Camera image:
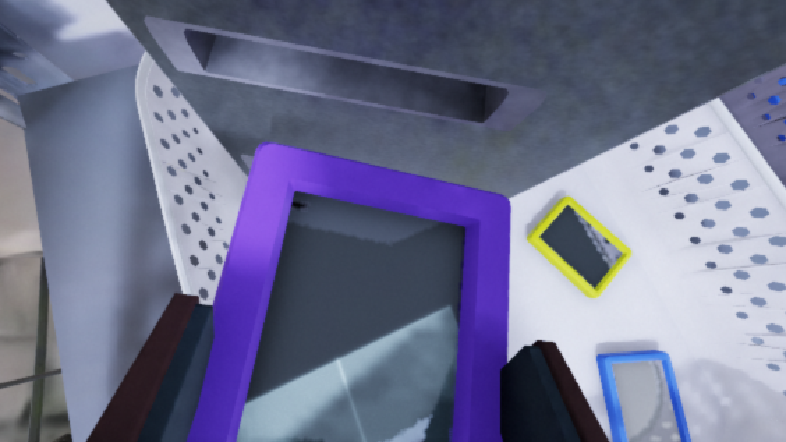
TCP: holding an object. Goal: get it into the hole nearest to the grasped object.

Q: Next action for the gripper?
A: Swing the object's rear end 3 degrees further from the camera, pivoting on its leading end. Roll it 7 degrees anticlockwise, as seen from its rear end. Shift the object 1.41 cm to the left and 2.03 cm nearer to the camera. Then guide it straight in.
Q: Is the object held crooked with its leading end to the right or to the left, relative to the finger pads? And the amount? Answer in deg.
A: 2 degrees right
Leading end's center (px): [386, 174]
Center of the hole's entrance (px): [346, 80]
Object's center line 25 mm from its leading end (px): [373, 263]
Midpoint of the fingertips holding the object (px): [367, 320]
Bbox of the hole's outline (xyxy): [178, 27, 514, 123]
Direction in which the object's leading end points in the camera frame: [0.16, -0.94, 0.31]
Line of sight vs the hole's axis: 57 degrees
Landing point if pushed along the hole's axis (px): [393, 128]
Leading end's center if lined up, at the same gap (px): [335, 136]
